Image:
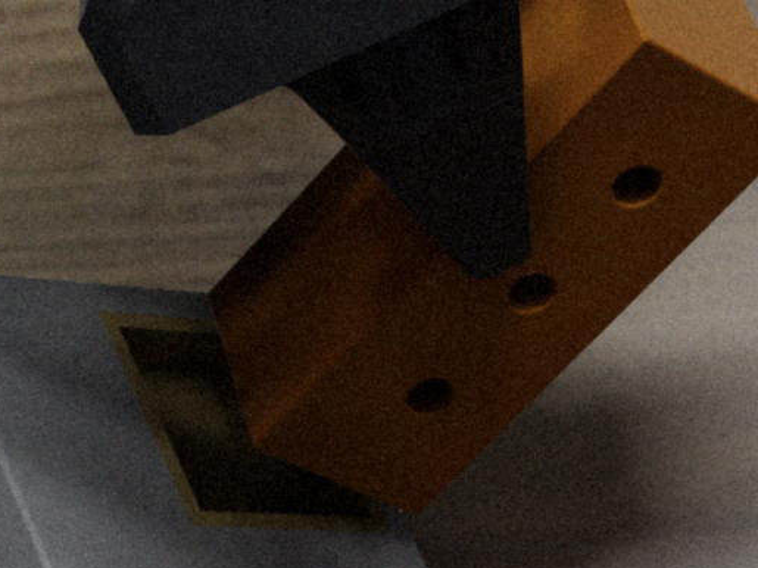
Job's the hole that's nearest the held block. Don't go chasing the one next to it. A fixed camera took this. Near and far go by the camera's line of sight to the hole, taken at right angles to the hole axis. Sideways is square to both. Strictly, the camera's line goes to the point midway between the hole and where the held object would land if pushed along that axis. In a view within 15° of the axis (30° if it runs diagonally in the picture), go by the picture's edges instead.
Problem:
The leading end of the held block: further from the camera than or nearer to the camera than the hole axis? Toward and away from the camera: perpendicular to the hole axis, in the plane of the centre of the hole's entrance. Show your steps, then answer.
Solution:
Leading end at (310, 405), hole at (245, 422)
Gap along the axis ≈ 7.7 mm
Pushed straight in, it lands at (287, 430)
Its miss has a component of 22.0 px further from the camera
Scale that way ≈ 3.22 px/mm
Offset = 22.0 / 3.22 = 6.8 mm
=> Further
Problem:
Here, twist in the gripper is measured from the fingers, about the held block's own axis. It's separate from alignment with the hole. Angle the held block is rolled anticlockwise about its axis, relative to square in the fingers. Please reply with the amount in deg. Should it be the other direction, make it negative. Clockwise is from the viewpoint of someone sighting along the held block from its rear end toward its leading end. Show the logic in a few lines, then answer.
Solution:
Across its leading end, its midline runs from (227, 369) to (391, 440)
Square in the fingers, that would run from (225, 346) to (394, 463)
So it's rolled about 19° anticlockwise
=> 19
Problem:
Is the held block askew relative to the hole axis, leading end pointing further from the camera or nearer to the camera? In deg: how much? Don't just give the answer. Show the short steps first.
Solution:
If it were straight, the held block would be seen about 55° from end-on
It's seen about 63° from end-on
Its rear end leans 63 - 55 = 8° further from the camera, so its leading end points nearer to the camera
=> 8° nearer
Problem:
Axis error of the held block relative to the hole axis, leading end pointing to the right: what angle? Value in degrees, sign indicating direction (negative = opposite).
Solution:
-2
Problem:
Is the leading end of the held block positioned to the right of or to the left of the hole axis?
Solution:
Right
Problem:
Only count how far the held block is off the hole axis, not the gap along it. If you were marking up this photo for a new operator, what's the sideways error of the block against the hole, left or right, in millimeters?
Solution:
Right, 6.8 mm
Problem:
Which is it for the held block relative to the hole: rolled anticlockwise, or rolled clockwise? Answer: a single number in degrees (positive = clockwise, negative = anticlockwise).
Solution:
15
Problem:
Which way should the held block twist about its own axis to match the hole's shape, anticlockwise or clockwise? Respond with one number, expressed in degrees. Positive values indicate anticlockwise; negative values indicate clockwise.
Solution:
15
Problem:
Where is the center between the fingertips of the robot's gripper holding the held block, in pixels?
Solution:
(499, 204)
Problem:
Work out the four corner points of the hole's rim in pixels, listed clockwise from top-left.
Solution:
(118, 326), (286, 339), (370, 516), (201, 510)
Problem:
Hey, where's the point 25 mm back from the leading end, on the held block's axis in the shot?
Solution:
(398, 314)
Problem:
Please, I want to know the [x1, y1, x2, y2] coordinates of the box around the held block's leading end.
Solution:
[205, 293, 417, 517]
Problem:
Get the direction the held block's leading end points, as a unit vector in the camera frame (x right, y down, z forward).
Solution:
[-0.62, 0.65, 0.44]
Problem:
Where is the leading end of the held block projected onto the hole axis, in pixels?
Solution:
(268, 396)
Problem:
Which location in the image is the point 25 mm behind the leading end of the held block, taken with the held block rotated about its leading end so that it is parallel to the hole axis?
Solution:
(388, 319)
